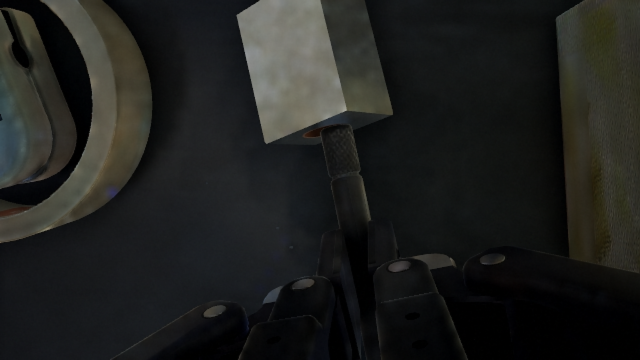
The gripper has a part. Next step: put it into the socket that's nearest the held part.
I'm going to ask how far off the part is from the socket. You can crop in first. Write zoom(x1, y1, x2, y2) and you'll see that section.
zoom(250, 90, 420, 260)
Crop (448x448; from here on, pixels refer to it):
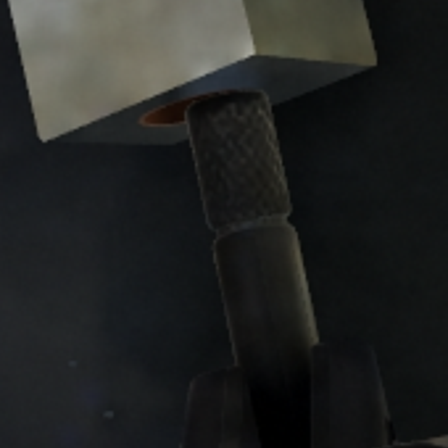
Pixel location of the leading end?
(225, 97)
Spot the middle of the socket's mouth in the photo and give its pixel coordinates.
(201, 107)
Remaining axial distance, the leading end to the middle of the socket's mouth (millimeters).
1.3 mm
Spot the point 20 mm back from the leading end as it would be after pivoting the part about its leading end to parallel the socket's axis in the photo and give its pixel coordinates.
(268, 277)
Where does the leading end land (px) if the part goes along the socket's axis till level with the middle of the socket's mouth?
(222, 86)
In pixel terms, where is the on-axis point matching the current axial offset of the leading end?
(203, 118)
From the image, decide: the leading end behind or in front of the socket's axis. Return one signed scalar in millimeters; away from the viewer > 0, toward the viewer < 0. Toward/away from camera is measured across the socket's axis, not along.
-8.3
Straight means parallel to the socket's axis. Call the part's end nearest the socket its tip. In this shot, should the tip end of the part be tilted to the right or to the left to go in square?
It should be tilted to the left.
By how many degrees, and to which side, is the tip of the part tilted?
2° to the right
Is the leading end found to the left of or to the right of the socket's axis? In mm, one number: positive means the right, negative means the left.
2.8
